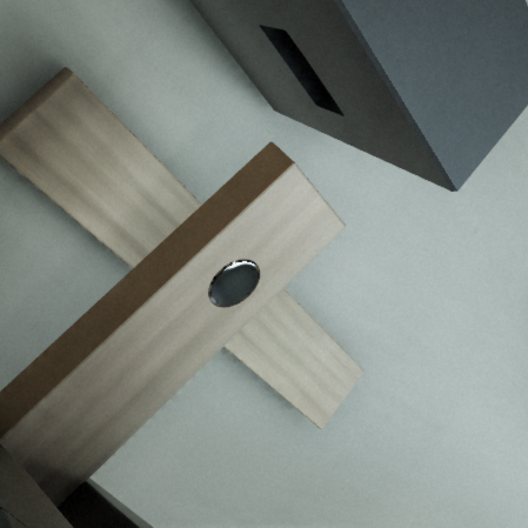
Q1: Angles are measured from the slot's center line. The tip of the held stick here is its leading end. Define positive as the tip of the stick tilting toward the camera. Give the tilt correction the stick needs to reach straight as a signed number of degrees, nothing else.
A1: -7
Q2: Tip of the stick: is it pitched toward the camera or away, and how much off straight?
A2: Toward, 7°
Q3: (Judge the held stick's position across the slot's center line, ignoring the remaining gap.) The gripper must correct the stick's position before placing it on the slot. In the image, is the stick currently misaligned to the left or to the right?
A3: To the right
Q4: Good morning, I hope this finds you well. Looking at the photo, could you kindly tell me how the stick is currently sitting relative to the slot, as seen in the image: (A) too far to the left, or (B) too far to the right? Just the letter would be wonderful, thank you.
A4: B
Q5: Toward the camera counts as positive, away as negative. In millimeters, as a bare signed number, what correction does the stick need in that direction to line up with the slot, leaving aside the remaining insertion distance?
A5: -4.8
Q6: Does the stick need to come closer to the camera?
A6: No.
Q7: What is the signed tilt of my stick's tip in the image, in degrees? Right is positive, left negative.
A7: 4°
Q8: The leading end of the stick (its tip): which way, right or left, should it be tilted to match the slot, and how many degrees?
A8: Left, 4°
